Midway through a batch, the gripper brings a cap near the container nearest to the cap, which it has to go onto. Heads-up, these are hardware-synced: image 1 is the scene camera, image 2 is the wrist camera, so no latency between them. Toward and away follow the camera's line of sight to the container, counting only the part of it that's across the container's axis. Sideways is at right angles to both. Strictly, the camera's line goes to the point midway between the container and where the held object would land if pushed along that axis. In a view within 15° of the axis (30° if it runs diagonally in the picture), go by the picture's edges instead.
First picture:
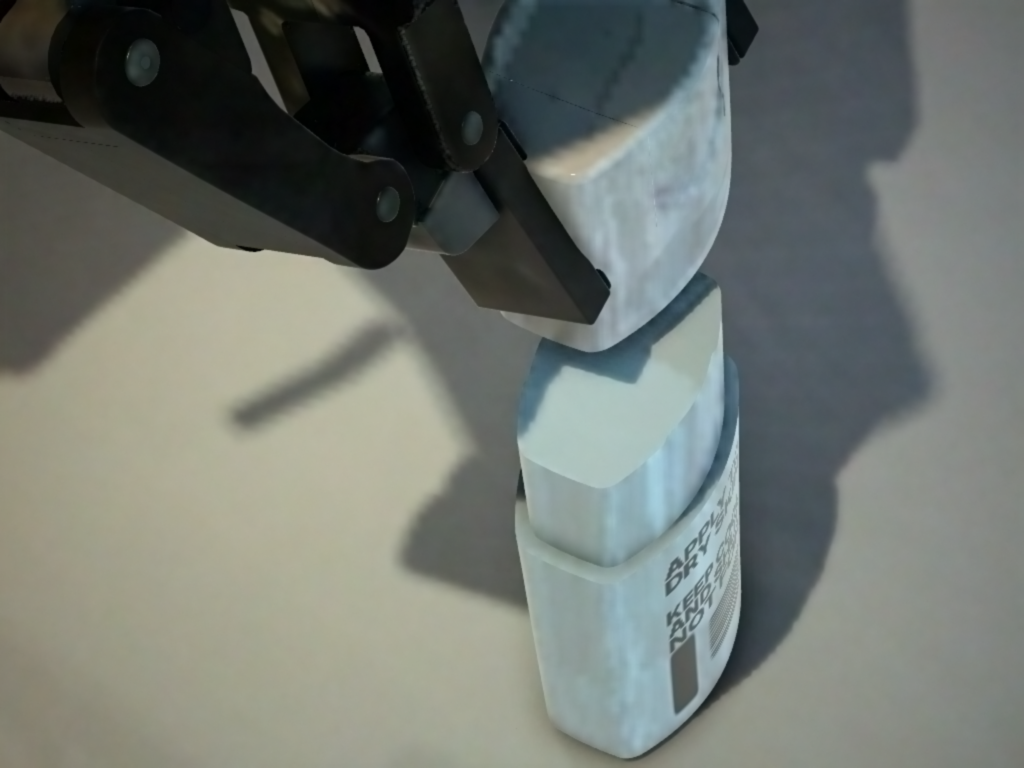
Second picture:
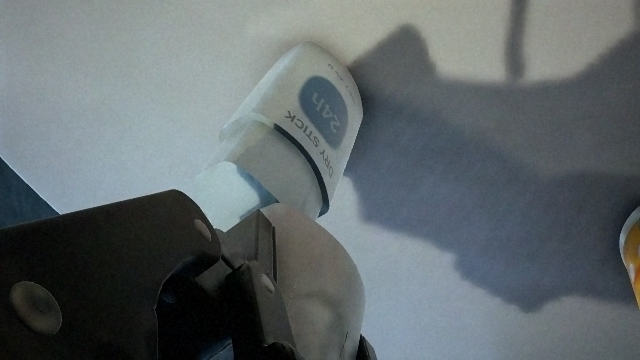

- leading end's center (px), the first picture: (614, 222)
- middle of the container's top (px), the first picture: (619, 365)
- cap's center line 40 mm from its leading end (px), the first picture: (597, 64)
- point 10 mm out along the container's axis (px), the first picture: (616, 331)
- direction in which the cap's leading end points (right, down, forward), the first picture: [0.09, 0.50, 0.86]
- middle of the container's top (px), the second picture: (248, 218)
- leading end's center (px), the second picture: (303, 265)
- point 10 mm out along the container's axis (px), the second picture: (237, 239)
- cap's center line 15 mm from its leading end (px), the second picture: (290, 300)
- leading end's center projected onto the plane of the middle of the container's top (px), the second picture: (308, 251)
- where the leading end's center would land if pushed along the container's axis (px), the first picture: (616, 245)
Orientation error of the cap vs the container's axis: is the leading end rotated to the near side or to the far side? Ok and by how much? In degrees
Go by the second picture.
far side, 1°
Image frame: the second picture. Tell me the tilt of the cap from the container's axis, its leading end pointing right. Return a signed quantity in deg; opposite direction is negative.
-1
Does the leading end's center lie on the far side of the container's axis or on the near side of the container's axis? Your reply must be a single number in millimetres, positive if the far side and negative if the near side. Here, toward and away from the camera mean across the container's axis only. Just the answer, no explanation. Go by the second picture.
+1.5
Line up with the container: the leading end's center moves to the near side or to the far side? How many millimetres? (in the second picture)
near side, 1.5 mm
